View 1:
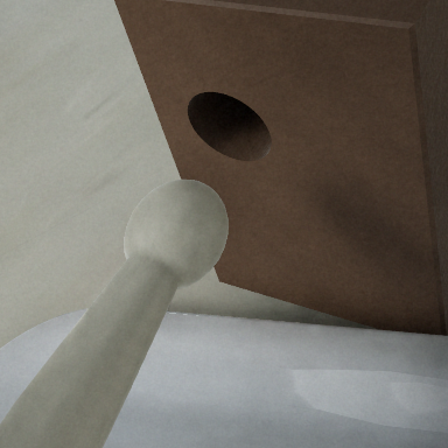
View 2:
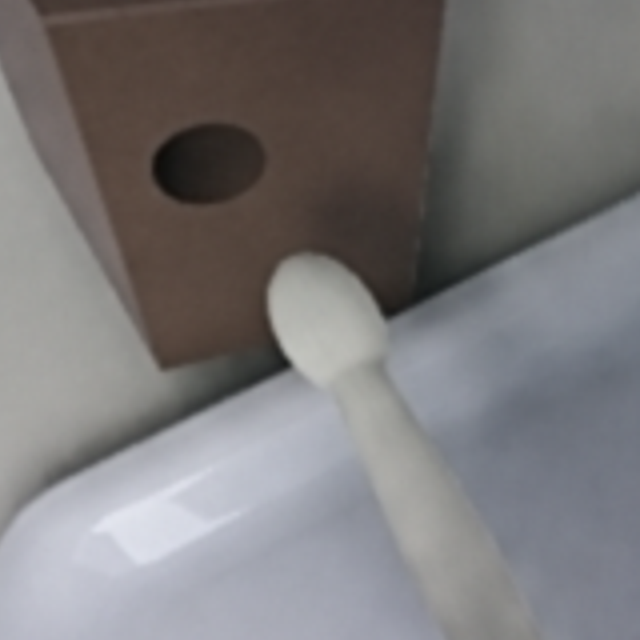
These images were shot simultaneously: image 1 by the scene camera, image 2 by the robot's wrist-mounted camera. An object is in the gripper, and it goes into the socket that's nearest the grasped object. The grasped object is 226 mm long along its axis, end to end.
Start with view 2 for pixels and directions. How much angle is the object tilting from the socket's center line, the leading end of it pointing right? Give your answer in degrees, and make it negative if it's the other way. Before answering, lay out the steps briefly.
Leading end at [295, 260]
50 mm back along its center line: [469, 588]
If it were straight, that would be at [466, 585]
The difference has a component of 1.9 px right
At about 6.3 px/mm, that's 1.9 / 6.3 = 0.3 mm
Its rear end leans asin(0.3 / 50) = 0° that way
Final answer: 0
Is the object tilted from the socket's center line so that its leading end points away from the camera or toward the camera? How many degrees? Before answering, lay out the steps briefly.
If it were straight, the object would be seen about 61° from end-on
It's seen about 65° from end-on
Its rear end leans 65 - 61 = 4° away from the camera, so its leading end points toward the camera
Final answer: toward, 4°
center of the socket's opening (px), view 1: [228, 127]
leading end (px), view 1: [204, 189]
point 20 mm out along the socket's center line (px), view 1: [168, 212]
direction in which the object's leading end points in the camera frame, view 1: [0.48, -0.79, 0.39]
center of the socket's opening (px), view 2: [210, 165]
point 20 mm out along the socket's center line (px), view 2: [286, 308]
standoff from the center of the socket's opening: 14.9 mm
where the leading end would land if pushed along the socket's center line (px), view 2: [238, 153]
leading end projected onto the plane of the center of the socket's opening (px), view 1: [248, 125]
